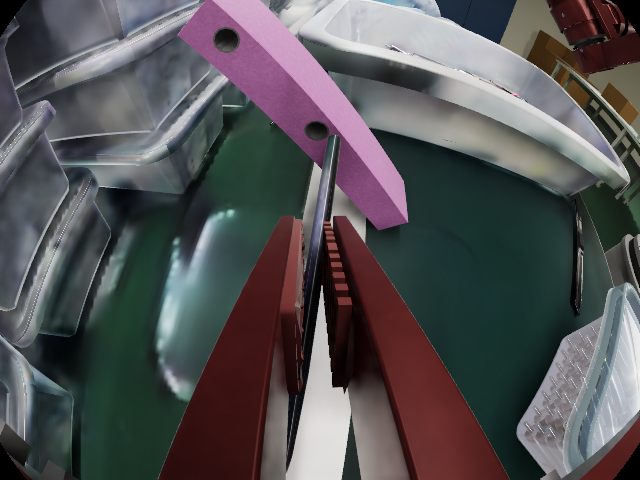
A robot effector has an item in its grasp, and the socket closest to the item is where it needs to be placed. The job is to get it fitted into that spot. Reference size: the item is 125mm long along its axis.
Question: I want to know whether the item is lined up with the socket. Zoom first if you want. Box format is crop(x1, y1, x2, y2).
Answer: crop(290, 110, 390, 210)
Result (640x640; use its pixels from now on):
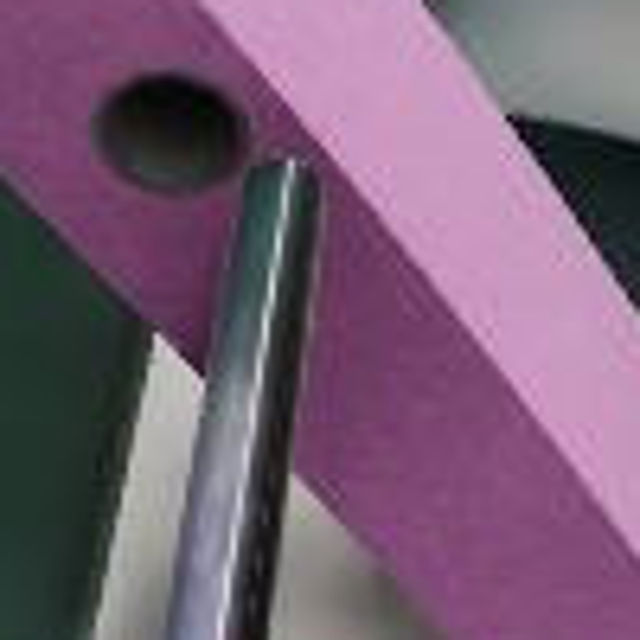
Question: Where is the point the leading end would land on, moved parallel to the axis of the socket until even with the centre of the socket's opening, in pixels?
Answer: (288, 148)
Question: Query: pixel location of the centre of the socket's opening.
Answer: (171, 134)
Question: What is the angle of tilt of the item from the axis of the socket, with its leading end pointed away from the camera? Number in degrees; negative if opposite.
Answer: -9
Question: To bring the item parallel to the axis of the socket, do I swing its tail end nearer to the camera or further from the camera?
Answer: nearer
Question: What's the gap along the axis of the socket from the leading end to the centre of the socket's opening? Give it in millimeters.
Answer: 3 mm
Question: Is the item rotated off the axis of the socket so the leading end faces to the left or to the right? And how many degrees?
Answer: 0 deg
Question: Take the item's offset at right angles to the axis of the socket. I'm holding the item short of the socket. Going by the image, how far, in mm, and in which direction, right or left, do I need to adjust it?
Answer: 8 mm, left
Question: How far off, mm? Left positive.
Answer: -8 mm
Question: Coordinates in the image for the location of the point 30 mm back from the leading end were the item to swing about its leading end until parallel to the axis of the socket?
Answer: (242, 522)
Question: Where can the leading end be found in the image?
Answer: (285, 176)
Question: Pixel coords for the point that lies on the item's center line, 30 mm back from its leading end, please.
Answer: (225, 573)
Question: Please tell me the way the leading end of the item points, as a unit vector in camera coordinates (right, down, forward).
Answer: [0.14, -0.92, 0.35]
